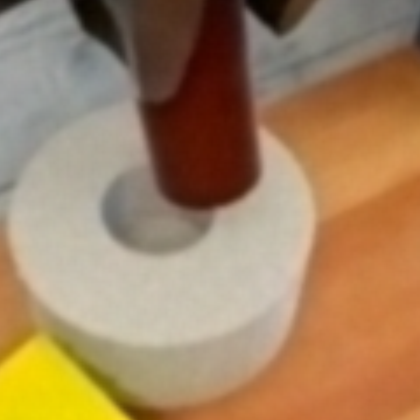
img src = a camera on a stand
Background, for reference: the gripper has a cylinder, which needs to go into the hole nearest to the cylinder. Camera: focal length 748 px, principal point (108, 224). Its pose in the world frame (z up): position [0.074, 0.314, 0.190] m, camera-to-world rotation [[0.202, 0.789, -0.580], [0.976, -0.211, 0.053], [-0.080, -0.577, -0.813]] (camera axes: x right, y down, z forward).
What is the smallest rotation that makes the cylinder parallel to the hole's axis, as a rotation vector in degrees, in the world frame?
[-6, 14, 0]
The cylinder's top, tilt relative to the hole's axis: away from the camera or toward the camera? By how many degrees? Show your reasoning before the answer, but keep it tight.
Leading end at (208, 174)
30 mm back along its center line: (190, 71)
If it were straight, that would be at (212, 87)
The difference has a component of 19.4 px away from the camera
At about 3.22 px/mm, that's 19.4 / 3.22 = 6.0 mm
Its top leans asin(6.0 / 30) = 12° that way, so its leading end points toward the camera
Answer: Away, 12 degrees
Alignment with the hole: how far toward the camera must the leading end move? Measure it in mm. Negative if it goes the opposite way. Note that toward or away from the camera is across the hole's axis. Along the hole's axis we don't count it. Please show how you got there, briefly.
Leading end at (208, 174), hole at (158, 206)
Gap along the axis ≈ 6.5 mm
Pushed straight in, it lands at (207, 190)
Its miss has a component of 15.7 px away from the camera
Scale that way ≈ 3.13 px/mm
Offset = 15.7 / 3.13 = 5.0 mm
Answer: 5.0
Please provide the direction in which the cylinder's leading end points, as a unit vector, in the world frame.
[0.23, 0.10, -0.97]
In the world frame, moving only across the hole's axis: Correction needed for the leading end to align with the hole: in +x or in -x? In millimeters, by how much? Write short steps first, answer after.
Move right ≈ -12.5 mm, along [0.26, 0.97, 0.00]
Move away from the camera ≈ -5.0 mm, along [-0.97, 0.26, 0.00]
x: -12.5 × 0.26 + -5.0 × -0.97 = 1.6 mm
Answer: +x, 1.6 mm
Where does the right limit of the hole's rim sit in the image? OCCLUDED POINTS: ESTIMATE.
(216, 206)
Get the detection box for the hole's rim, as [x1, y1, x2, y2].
[100, 162, 216, 255]
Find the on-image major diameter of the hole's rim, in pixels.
116 px
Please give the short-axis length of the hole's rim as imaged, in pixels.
93 px
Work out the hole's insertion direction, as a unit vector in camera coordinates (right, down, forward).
[0.08, 0.58, 0.81]
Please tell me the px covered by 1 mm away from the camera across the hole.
3.2
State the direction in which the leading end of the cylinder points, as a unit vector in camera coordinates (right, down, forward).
[0.22, 0.72, 0.65]
